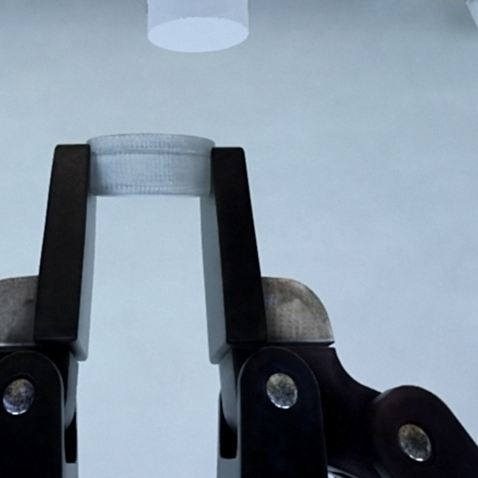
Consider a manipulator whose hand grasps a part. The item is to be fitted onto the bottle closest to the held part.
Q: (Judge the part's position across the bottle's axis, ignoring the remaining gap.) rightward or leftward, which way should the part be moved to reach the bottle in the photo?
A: rightward

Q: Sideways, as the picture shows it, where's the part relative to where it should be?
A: Too far left

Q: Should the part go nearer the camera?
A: Yes
